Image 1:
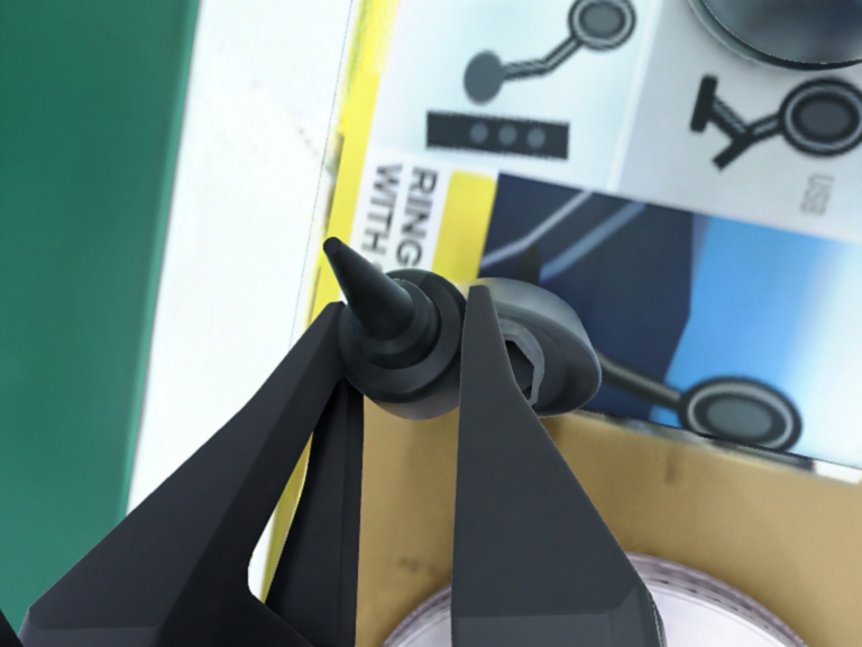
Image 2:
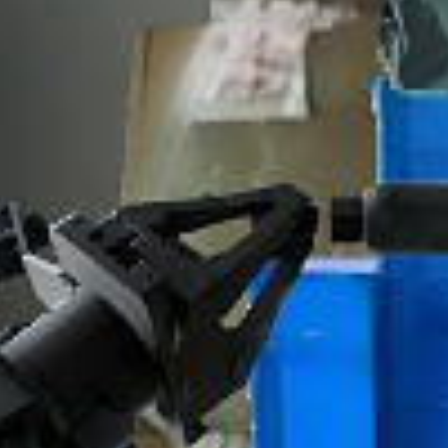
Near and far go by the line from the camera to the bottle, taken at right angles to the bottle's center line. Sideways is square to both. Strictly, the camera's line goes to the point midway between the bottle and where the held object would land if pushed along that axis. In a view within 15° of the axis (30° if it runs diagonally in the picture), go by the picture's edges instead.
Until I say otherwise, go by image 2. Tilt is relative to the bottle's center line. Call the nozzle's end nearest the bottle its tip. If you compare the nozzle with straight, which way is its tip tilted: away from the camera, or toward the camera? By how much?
Toward the camera, 21 degrees

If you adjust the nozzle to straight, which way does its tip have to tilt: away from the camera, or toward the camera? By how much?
Away from the camera, 21 degrees

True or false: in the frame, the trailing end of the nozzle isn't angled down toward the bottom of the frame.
True

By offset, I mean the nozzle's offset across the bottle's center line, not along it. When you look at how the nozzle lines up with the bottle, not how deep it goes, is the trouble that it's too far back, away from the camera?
Yes

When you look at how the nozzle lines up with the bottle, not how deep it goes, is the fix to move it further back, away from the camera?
No

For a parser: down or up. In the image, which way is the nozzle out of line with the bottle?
down

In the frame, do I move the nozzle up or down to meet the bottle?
up

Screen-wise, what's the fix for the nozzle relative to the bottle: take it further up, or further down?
Take it further up on the screen.
